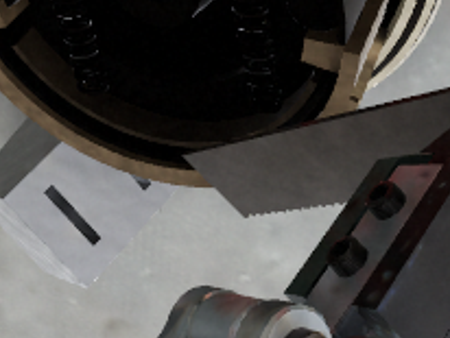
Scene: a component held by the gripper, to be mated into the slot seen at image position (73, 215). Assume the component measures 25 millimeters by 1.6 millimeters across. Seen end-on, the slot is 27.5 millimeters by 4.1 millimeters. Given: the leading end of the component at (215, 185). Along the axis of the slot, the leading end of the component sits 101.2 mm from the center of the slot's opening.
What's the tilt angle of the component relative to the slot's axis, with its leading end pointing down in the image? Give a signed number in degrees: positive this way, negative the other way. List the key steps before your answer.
Leading end at (215, 185)
50 mm back along its center line: (347, 160)
If it were straight, that would be at (334, 199)
The difference has a component of 41.1 px up in the image
At about 4.58 px/mm, that's 41.1 / 4.58 = 9.0 mm
Its rear end leans asin(9.0 / 50) = 10° that way, so its leading end points down in the image
Answer: 10
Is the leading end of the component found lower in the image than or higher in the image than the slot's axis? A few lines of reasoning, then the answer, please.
Leading end at (215, 185), slot at (73, 215)
Gap along the axis ≈ 101.2 mm
Pushed straight in, it lands at (68, 167)
Its miss has a component of 47.0 px up in the image
Scale that way ≈ 2.85 px/mm
Offset = 47.0 / 2.85 = 16.5 mm
Answer: higher
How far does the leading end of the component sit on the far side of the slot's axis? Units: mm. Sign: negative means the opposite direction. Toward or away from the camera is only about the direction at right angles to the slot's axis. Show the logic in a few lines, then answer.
Leading end at (215, 185), slot at (73, 215)
Gap along the axis ≈ 101.2 mm
Pushed straight in, it lands at (68, 167)
Its miss has a component of 14.7 px towards the camera
Scale that way ≈ 2.65 px/mm
Offset = 14.7 / 2.65 = 5.5 mm
Answer: -5.5
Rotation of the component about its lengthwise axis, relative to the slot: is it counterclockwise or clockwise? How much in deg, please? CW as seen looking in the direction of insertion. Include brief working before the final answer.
Across its leading end, its midline runs from (183, 153) to (245, 215)
Matched to the slot, that would run from (185, 151) to (244, 218)
So it's rolled about 4° counterclockwise
Answer: 4° counterclockwise
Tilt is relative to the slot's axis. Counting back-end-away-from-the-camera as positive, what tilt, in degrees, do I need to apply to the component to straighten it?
-3 degrees
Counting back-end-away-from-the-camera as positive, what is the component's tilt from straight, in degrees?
3 degrees
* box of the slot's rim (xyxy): [43, 184, 101, 246]
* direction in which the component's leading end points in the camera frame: [-0.63, 0.21, 0.75]
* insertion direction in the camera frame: [-0.57, 0.05, 0.82]
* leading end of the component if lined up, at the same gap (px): (221, 250)
